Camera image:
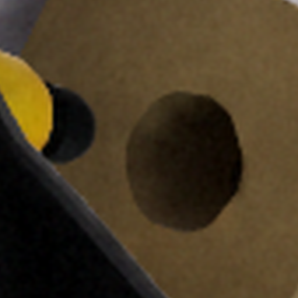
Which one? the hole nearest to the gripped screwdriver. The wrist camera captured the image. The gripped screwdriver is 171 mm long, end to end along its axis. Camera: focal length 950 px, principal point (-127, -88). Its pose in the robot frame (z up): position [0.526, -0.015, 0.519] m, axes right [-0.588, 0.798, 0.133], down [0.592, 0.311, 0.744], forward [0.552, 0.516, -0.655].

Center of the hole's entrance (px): (180, 159)
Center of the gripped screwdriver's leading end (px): (77, 129)
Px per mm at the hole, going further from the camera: 5.2
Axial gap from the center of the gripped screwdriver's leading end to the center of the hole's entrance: 16.4 mm
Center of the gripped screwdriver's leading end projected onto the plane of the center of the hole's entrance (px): (144, 148)
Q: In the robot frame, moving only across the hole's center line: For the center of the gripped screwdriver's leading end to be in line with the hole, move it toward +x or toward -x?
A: -x
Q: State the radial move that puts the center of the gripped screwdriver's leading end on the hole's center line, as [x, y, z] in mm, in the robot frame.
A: [-5.8, 0.0, 5.0]
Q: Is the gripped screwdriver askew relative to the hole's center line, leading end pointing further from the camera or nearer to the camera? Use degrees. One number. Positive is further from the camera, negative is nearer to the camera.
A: 1
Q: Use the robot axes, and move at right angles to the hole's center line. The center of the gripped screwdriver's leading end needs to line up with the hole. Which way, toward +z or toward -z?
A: +z
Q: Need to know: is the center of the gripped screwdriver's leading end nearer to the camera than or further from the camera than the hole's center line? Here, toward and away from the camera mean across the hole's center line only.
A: Further
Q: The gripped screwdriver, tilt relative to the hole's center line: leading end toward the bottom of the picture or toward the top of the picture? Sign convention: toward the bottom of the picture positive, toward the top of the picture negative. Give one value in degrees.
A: -2
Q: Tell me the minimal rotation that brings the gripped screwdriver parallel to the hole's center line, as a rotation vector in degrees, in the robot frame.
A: [3, 0, -1]
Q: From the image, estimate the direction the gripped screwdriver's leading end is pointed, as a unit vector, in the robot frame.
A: [-0.01, 1.00, -0.05]
